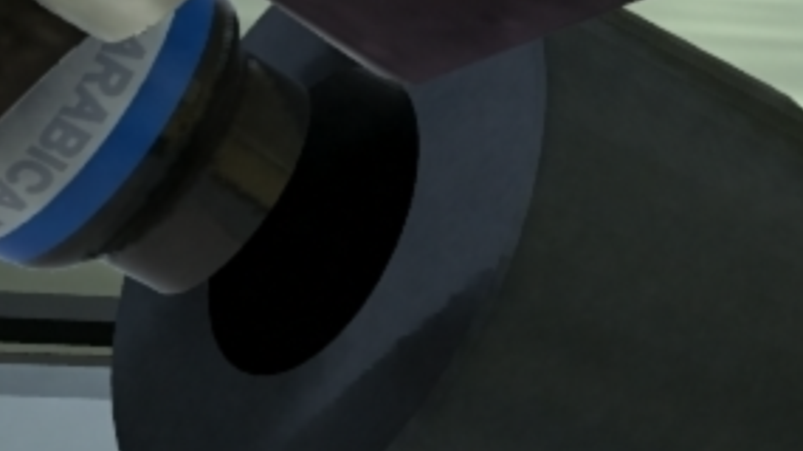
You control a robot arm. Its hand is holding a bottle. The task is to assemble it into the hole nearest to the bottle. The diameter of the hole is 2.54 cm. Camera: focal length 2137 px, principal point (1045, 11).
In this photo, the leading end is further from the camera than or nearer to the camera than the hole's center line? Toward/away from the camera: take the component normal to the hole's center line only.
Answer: Nearer
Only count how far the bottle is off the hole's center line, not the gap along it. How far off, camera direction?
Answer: 1.9 mm too close to the camera.
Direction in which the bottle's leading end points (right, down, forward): [0.61, 0.53, 0.59]
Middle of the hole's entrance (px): (310, 217)
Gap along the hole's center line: 8.5 mm
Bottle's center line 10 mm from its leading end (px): (112, 117)
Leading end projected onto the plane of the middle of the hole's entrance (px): (322, 220)
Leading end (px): (228, 184)
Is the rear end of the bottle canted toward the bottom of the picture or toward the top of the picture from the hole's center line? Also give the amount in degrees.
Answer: 8° up
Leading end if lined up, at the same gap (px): (216, 180)
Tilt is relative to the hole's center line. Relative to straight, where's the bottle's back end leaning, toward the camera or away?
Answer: It's leaning away from the camera.
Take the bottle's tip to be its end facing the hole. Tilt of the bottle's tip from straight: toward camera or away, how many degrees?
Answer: Toward, 6°
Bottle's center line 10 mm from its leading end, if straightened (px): (107, 138)
